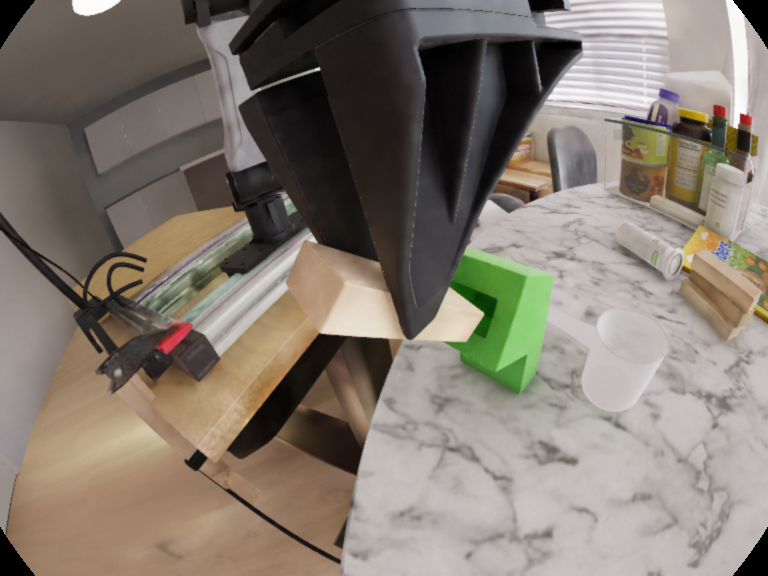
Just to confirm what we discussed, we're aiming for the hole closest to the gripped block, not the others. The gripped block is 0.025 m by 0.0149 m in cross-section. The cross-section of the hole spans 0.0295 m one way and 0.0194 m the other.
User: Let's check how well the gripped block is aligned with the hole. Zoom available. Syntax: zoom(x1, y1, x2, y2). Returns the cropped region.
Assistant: zoom(180, 140, 550, 510)
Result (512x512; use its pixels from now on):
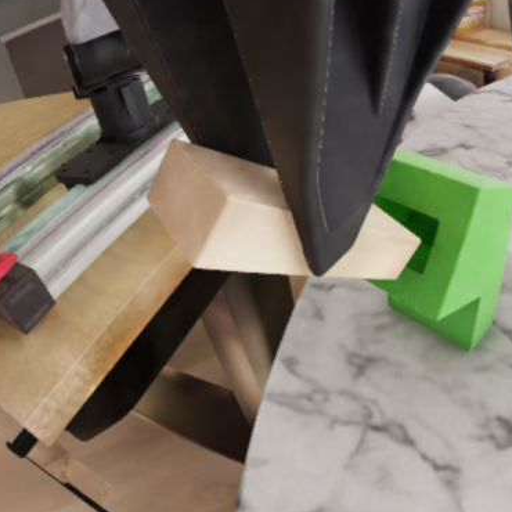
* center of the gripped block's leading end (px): [381, 238]
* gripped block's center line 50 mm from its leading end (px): [271, 216]
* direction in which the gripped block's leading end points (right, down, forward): [0.67, 0.16, 0.72]
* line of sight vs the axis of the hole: 34°
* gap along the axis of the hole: 11.6 mm
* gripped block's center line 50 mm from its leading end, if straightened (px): [256, 258]
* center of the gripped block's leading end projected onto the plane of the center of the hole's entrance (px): [400, 234]

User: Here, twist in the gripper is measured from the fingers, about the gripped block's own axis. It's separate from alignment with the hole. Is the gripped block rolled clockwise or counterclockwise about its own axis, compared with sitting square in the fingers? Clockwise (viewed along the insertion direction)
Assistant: clockwise

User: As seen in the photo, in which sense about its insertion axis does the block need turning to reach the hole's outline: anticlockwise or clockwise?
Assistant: anticlockwise

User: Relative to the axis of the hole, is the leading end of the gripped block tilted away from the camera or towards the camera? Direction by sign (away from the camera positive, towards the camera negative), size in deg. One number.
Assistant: +7

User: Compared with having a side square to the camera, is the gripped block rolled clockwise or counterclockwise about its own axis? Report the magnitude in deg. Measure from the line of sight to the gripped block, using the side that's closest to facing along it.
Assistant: clockwise, 24°

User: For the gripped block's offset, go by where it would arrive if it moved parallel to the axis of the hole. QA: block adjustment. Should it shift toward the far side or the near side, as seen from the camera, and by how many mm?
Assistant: Far side, 1.9 mm

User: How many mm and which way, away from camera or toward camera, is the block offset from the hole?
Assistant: 1.9 mm toward the camera.

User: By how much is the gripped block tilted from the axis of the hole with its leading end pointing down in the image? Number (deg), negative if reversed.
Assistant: +10

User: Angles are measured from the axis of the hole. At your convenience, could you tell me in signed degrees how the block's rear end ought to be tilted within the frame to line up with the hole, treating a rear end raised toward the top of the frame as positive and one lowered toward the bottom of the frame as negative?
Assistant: -10°
